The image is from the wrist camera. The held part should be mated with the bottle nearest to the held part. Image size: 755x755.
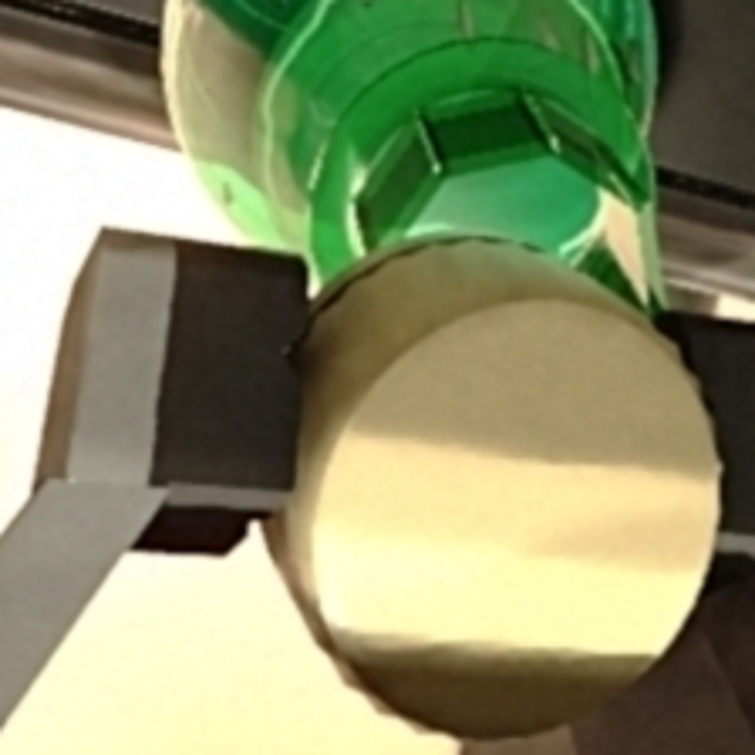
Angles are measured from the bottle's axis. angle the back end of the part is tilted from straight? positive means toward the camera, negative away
+6°
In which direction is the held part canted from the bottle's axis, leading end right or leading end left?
Left
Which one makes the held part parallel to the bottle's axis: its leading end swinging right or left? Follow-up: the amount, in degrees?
11 degrees right
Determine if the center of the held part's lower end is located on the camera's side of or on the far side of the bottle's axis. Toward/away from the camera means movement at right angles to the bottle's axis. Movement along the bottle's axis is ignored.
Far side
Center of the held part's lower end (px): [446, 430]
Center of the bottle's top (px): [517, 288]
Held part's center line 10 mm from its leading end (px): [485, 473]
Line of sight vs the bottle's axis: 25 degrees
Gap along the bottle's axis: 7.4 mm
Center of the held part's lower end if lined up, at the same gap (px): [534, 327]
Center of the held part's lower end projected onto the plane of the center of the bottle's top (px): [434, 386]
